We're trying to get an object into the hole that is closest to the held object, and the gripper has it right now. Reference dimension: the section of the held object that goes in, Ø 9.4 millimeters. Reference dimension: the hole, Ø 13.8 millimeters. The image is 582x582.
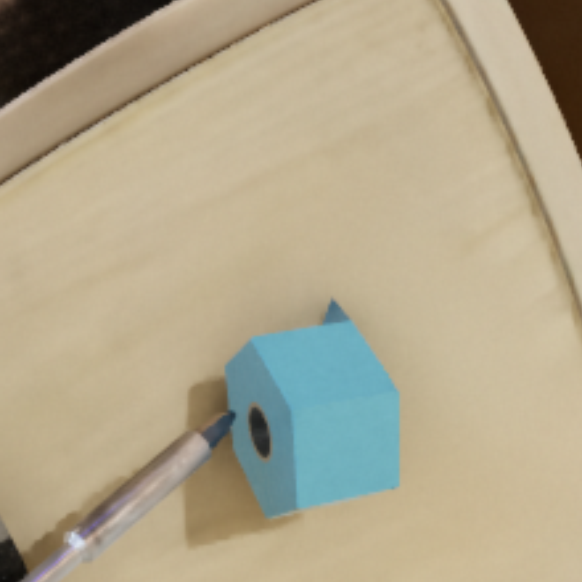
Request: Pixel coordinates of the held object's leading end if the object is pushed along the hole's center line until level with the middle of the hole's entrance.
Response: [253, 409]
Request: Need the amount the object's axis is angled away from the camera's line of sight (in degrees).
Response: 54
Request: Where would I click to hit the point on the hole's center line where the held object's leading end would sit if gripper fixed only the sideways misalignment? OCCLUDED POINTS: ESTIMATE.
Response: [239, 436]
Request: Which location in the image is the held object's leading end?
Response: [233, 413]
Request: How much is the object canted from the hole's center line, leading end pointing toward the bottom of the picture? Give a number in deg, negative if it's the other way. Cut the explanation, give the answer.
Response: -23
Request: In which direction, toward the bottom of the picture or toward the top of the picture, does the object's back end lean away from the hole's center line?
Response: down
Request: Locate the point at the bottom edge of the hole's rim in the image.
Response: [265, 457]
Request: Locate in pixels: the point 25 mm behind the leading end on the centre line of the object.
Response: [173, 465]
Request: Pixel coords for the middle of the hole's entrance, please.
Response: [259, 432]
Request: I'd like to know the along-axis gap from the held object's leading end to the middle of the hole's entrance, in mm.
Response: 5.8
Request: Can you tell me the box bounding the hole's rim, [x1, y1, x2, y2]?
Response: [249, 406, 270, 457]
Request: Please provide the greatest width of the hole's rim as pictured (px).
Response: 52
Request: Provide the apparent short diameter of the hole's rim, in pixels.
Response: 17
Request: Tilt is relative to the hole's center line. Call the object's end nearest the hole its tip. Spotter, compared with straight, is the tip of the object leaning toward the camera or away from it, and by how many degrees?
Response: Away from the camera, 21°
